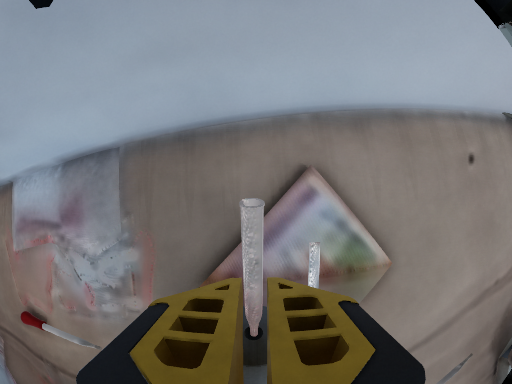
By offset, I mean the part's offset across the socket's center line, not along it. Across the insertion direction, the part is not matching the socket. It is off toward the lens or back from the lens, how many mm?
Toward the lens, 2.2 mm.
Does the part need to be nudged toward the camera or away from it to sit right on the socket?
Away from it
